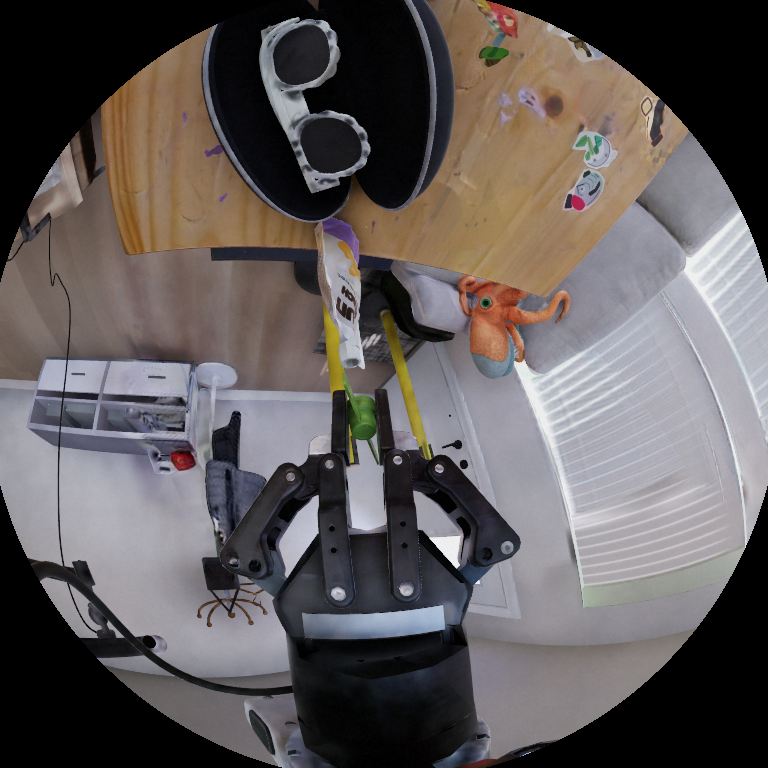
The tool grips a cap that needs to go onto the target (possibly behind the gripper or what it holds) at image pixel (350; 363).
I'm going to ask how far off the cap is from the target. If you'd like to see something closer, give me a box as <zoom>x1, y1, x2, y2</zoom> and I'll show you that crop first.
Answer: <zoom>280, 310, 430, 460</zoom>
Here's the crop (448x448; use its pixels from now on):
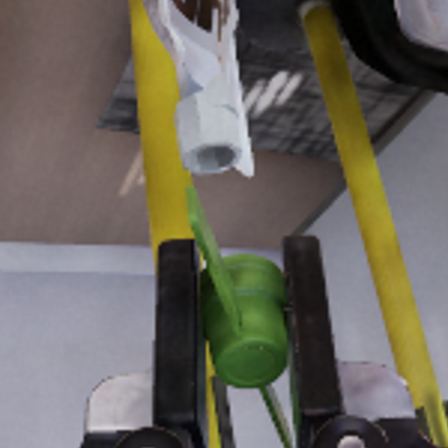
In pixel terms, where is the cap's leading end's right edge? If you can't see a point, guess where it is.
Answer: (286, 280)
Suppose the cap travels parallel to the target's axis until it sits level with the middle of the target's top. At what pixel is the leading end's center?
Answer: (216, 169)
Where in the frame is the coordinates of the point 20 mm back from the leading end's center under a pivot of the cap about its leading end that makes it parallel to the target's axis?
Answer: (259, 389)
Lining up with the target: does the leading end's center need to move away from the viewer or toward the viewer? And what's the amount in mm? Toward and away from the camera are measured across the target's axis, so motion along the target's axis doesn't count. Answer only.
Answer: toward, 4.7 mm
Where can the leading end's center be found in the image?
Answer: (239, 289)
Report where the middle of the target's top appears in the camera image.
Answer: (211, 158)
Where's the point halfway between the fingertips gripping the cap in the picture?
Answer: (239, 266)
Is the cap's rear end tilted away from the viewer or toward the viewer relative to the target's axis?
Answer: toward
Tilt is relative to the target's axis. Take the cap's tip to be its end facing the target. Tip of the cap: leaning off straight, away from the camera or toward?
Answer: Away
